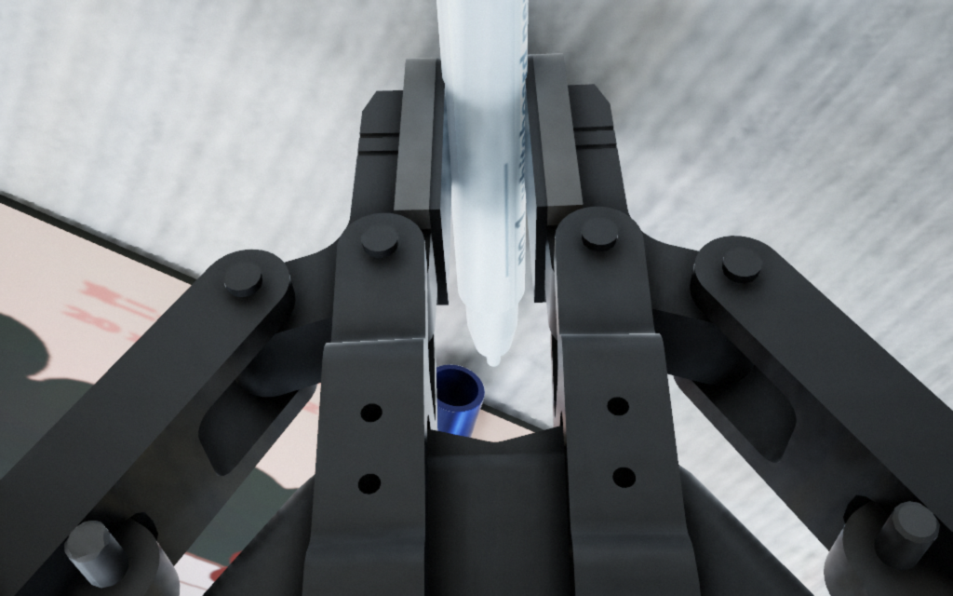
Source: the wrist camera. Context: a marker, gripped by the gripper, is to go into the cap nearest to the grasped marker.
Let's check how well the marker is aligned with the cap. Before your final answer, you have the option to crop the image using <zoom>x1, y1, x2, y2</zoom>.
<zoom>340, 280, 570, 510</zoom>
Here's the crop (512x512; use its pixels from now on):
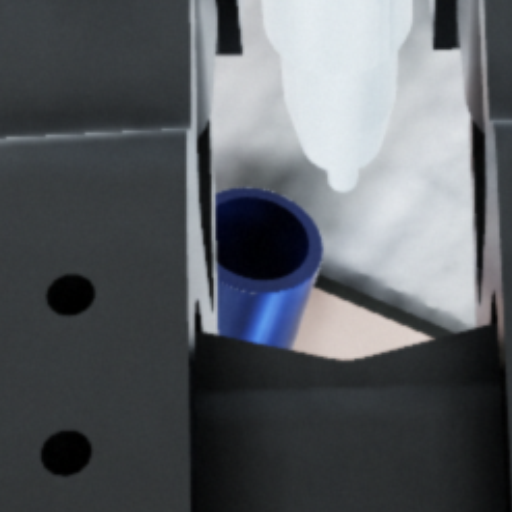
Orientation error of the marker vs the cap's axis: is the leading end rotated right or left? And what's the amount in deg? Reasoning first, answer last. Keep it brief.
Leading end at (342, 180)
20 mm back along its center line: (338, 59)
If it were straight, that would be at (386, 40)
The difference has a component of 40.1 px left
At about 10.56 px/mm, that's 40.1 / 10.56 = 3.8 mm
Its rear end leans asin(3.8 / 20) = 11° that way, so its leading end points right
Answer: Right, 11°
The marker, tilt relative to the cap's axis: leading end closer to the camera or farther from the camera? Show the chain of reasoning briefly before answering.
Leading end at (342, 180)
20 mm back along its center line: (338, 59)
If it were straight, that would be at (386, 40)
The difference has a component of 26.4 px closer to the camera
At about 7.12 px/mm, that's 26.4 / 7.12 = 3.7 mm
Its rear end leans asin(3.7 / 20) = 11° that way, so its leading end points farther from the camera
Answer: Farther
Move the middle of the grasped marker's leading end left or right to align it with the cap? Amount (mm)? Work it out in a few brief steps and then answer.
Leading end at (342, 180), cap at (255, 238)
Gap along the axis ≈ 14.5 mm
Pushed straight in, it lands at (314, 271)
Its miss has a component of 65.5 px right
Scale that way ≈ 9.41 px/mm
Offset = 65.5 / 9.41 = 7.0 mm
Answer: Left, 7.0 mm
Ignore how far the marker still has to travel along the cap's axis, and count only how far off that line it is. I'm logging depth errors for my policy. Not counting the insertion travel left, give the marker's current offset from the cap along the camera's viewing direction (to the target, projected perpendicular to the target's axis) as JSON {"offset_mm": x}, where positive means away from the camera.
{"offset_mm": -2.2}
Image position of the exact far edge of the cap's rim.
(267, 199)
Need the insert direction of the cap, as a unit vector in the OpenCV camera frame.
[-0.20, 0.71, 0.68]
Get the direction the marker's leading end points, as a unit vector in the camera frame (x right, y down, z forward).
[0.03, 0.62, 0.79]
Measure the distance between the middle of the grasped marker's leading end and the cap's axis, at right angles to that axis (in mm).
7.3 mm
